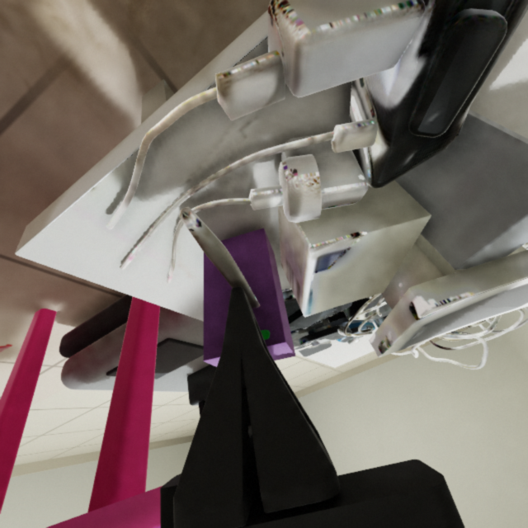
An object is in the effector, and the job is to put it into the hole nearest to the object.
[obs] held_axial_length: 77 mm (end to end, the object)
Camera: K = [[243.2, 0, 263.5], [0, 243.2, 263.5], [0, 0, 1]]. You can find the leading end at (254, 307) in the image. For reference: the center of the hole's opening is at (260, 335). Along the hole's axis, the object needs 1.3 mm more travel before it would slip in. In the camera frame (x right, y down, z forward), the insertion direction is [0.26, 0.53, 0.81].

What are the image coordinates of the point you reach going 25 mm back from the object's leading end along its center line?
(238, 285)

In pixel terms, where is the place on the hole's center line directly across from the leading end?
(259, 334)

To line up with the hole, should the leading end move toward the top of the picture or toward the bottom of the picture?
Down

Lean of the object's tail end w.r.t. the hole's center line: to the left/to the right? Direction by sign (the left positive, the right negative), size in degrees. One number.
1.5

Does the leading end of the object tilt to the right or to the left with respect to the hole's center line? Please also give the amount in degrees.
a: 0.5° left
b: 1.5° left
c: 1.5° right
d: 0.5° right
c

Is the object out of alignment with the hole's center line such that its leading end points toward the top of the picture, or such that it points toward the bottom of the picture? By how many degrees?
3.9° down

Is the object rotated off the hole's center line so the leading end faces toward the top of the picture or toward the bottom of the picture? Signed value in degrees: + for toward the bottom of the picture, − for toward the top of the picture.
3.9

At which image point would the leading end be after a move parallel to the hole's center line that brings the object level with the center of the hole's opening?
(254, 308)
